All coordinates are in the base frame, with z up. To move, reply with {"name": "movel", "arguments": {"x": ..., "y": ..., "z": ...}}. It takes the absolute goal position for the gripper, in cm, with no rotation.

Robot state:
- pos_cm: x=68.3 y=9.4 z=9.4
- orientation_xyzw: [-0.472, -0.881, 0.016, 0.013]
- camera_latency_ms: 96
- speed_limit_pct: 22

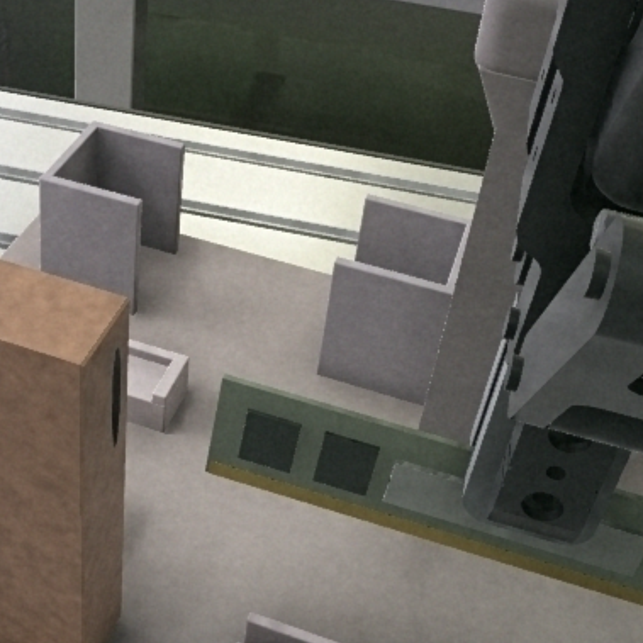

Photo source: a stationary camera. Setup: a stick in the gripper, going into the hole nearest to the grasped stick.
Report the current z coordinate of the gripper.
9.4
